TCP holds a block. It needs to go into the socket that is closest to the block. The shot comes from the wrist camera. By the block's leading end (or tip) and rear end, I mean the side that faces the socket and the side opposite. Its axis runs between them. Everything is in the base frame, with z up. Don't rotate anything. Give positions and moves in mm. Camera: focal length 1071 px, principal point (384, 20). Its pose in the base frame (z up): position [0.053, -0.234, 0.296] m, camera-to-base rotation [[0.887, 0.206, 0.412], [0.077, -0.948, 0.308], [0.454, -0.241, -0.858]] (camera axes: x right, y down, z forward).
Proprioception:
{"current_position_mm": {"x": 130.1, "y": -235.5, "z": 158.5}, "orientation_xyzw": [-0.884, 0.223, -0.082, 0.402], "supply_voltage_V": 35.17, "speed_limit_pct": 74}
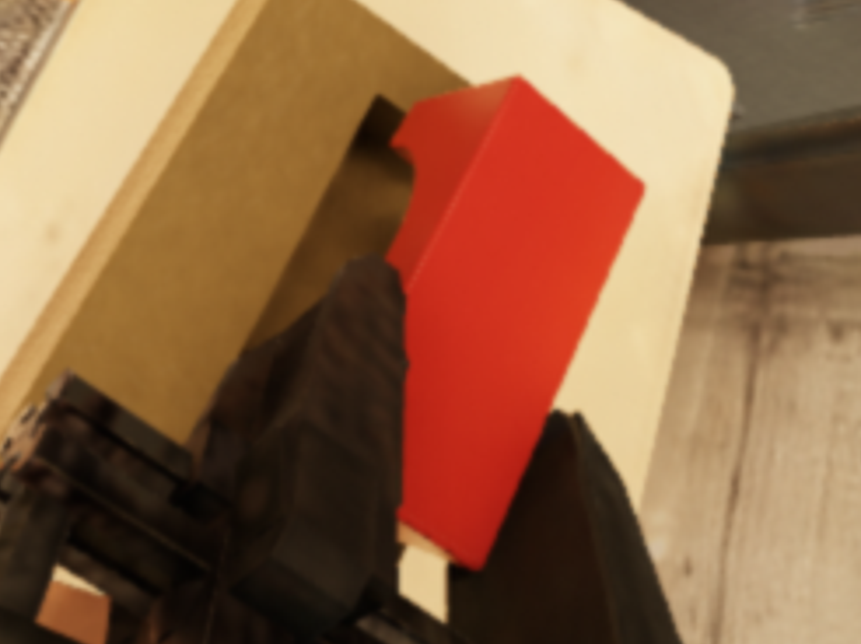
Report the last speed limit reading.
74%
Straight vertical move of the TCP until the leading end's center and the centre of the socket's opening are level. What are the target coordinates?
{"x": 130.1, "y": -235.5, "z": 150.4}
